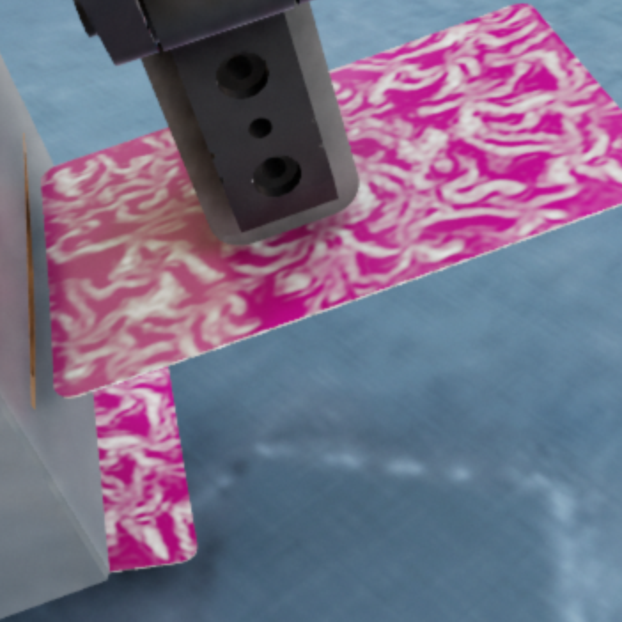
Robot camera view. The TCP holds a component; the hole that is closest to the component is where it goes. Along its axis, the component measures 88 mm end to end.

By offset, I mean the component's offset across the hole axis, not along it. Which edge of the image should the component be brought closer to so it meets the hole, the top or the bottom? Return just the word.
top
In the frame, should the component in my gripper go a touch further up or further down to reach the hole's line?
up
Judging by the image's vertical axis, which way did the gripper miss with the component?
Down
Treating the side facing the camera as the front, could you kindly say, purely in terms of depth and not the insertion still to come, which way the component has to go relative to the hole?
Toward the back
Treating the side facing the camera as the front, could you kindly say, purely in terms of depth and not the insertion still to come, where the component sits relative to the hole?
In front of it
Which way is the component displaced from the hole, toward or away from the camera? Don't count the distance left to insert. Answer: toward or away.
toward
